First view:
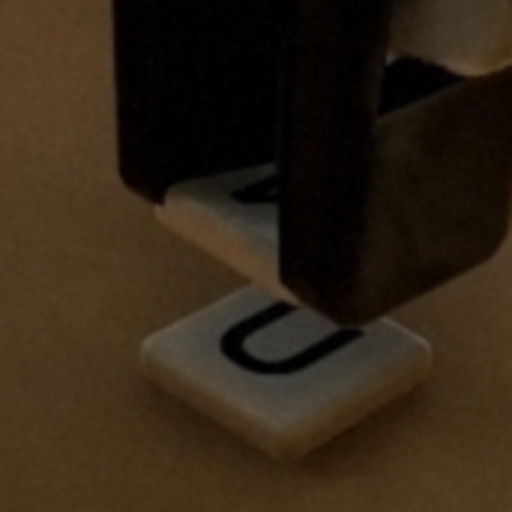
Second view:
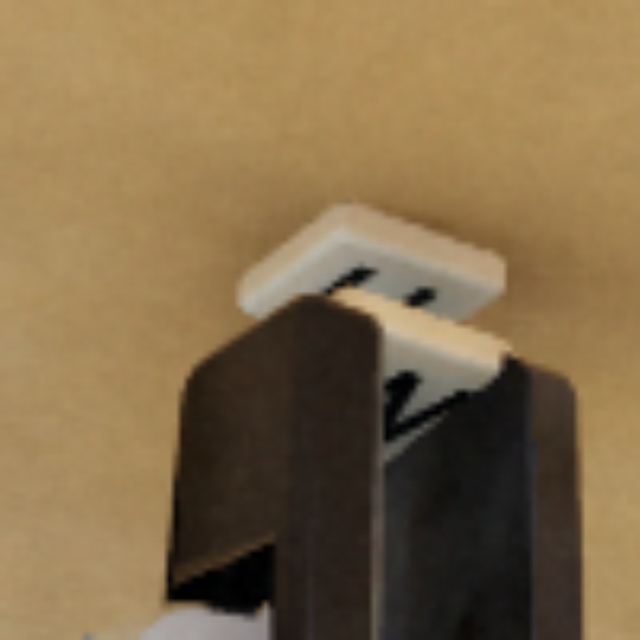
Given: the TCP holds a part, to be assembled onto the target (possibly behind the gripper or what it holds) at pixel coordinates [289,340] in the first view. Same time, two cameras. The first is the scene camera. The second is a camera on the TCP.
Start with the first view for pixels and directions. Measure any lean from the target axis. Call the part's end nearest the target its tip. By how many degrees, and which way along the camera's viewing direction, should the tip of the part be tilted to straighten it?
7.3° away from the camera
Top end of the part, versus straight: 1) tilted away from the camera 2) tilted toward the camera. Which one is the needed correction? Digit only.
2
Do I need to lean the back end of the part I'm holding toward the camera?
Yes.
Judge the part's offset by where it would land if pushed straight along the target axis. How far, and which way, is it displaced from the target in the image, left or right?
0.7 mm right
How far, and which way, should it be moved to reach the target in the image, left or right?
0.7 mm left
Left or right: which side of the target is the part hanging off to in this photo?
right
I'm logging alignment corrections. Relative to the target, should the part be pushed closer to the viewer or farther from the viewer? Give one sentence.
It should be pushed closer to the viewer.
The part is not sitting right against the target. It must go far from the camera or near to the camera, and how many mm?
Near to the camera, by 3.5 mm.
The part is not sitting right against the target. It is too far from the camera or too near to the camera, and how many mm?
Too far from the camera, by 3.5 mm.
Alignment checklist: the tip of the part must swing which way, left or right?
right
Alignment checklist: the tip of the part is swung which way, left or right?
left
